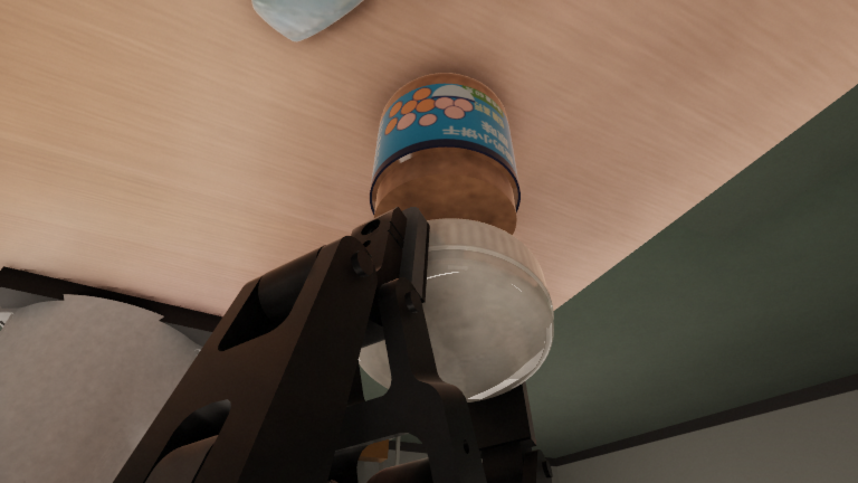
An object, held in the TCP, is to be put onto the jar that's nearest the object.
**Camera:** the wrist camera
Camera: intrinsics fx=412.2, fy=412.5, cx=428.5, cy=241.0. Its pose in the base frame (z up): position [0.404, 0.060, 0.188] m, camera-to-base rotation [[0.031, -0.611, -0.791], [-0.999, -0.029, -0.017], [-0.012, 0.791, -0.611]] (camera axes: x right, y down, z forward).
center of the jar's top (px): (444,226)
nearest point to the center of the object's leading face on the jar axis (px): (445,302)
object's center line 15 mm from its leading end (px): (449,327)
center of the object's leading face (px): (448,296)
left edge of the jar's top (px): (373,228)

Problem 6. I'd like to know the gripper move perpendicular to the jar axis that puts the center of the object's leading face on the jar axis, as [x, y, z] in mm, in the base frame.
[-4.5, 0.9, 0.0]
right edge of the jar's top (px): (516,225)

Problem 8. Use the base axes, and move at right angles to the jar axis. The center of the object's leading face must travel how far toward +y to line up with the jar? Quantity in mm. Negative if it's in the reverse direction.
+0.9
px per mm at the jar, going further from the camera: 1.5
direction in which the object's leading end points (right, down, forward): [0.02, -0.59, 0.81]
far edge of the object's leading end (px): (449,357)

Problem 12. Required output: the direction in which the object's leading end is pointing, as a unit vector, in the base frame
[-0.28, -0.02, -0.96]

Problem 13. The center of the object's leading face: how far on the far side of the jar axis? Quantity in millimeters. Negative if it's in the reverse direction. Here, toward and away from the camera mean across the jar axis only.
-4.4

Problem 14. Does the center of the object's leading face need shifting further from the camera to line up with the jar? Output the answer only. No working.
yes

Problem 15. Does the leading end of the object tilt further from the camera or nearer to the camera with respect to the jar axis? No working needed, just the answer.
further

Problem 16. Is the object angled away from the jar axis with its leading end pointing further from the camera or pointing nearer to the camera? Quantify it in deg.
16.4° further
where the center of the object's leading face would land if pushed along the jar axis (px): (447,220)
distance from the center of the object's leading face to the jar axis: 4.6 mm
